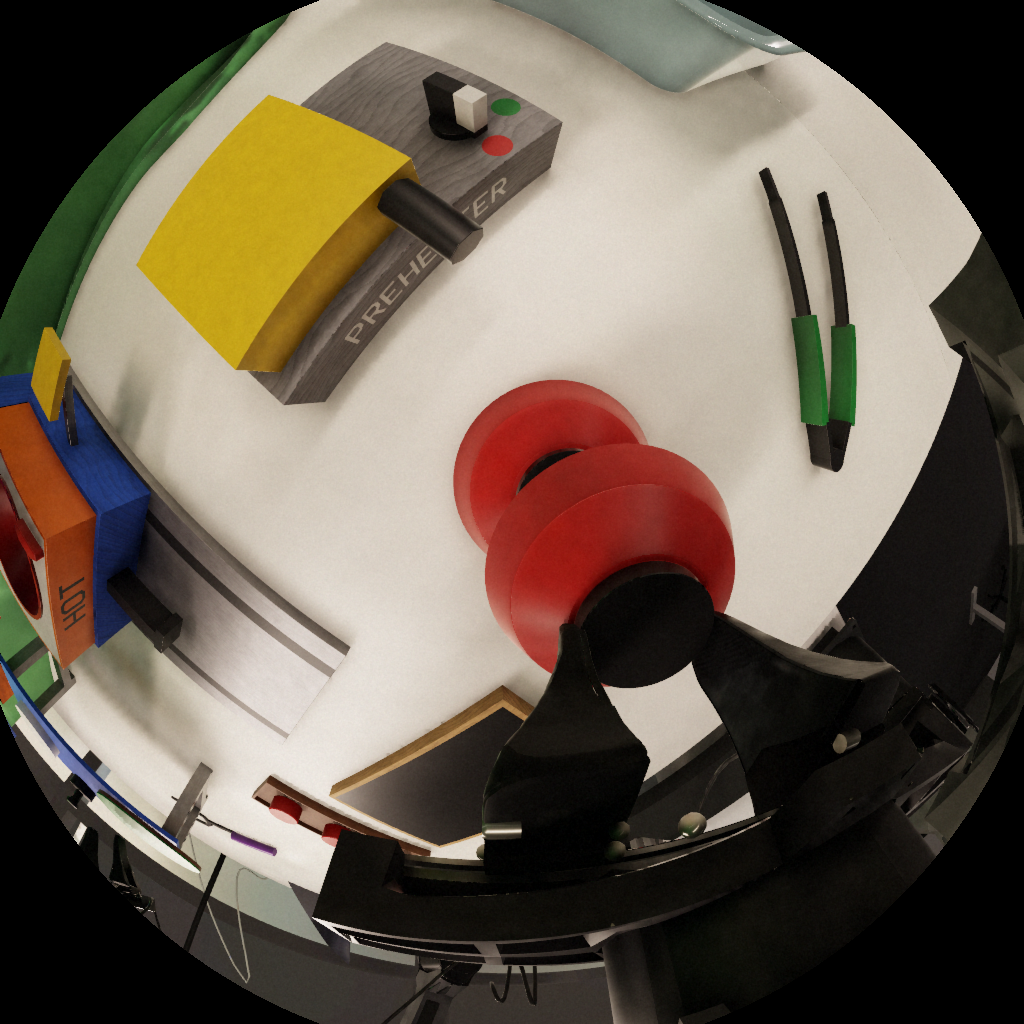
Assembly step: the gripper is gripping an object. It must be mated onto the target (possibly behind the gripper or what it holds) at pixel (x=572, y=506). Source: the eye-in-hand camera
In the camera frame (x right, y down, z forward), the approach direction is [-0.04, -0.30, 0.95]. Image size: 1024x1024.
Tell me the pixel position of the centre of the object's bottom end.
(618, 576)

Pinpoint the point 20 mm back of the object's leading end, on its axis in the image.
(632, 603)

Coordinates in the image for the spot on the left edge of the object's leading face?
(484, 577)

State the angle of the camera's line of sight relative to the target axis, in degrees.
20

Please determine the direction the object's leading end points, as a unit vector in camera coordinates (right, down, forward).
[-0.01, -0.33, 0.94]

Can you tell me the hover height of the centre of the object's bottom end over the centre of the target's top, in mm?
16.3

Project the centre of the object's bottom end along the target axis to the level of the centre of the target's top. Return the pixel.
(607, 559)

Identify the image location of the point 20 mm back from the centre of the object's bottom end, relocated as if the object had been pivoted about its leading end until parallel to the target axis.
(634, 601)

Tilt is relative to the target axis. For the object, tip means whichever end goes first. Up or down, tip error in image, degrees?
Up 2°

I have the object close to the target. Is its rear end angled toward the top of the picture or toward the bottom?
Bottom

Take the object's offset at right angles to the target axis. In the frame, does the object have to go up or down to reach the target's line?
It has to go up in the frame.

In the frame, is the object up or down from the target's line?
It's down from the line in the frame.

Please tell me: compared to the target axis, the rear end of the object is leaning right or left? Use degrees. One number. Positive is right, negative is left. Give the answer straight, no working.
-2

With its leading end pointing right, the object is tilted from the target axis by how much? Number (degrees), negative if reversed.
2
